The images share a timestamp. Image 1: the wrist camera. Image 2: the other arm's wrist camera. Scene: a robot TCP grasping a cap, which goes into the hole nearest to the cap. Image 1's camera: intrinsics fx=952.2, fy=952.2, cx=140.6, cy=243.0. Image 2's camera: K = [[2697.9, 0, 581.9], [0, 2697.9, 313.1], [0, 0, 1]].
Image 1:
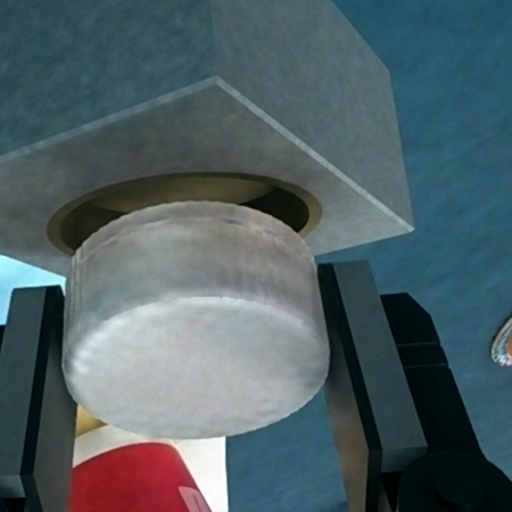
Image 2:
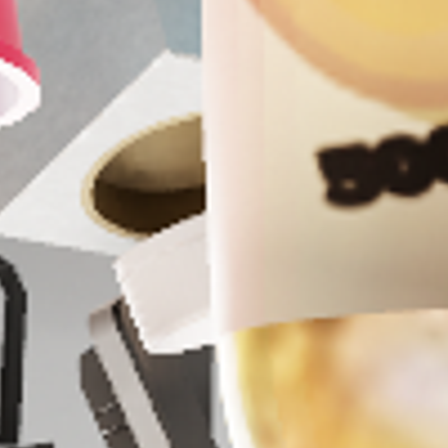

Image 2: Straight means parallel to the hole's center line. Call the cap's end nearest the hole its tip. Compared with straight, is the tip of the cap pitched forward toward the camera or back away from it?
The tip is pitched forward toward the camera.
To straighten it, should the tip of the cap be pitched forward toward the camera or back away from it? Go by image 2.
The tip should be pitched back away from the camera.
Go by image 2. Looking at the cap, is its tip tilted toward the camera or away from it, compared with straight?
toward
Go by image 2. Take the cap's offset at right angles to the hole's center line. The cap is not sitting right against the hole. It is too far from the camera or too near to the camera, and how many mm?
Too far from the camera, by 2.3 mm.
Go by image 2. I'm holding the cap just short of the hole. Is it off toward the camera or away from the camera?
It's off away from the camera.
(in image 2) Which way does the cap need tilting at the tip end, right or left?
Right
